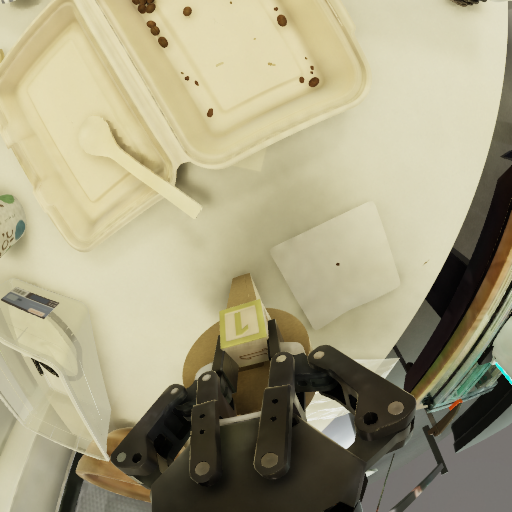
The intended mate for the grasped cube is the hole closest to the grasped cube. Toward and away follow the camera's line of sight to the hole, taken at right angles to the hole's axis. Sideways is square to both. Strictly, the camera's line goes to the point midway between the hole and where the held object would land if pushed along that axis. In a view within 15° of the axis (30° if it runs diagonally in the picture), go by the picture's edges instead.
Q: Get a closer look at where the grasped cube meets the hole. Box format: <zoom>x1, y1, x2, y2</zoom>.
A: <zoom>200, 280, 350, 430</zoom>
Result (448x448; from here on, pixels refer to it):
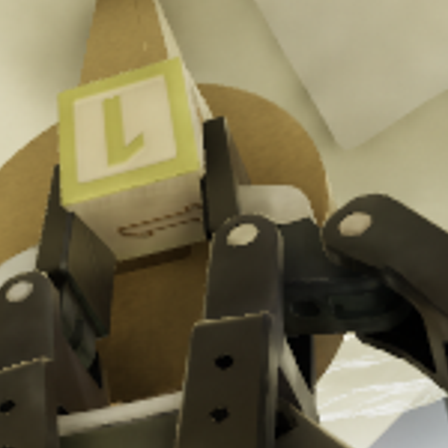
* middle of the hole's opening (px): x=124, y=220
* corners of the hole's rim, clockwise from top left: x=67, y=187, x=182, y=156, x=191, y=256, x=62, y=287
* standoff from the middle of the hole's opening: 3.9 mm
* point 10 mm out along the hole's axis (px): x=108, y=194
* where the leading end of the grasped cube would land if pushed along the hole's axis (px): x=175, y=203
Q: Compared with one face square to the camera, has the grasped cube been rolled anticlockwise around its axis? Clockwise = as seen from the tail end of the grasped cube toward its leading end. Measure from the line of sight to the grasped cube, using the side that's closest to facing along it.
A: no
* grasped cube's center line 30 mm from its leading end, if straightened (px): x=123, y=105
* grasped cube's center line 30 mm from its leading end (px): x=125, y=125
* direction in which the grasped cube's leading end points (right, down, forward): [0.31, 0.72, 0.62]
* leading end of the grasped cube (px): x=170, y=193
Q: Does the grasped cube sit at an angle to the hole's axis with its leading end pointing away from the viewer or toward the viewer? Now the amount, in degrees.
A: away, 11°
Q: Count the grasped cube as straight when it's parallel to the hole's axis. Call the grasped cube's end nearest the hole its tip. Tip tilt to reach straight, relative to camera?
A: 11° toward the camera.
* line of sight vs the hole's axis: 45°
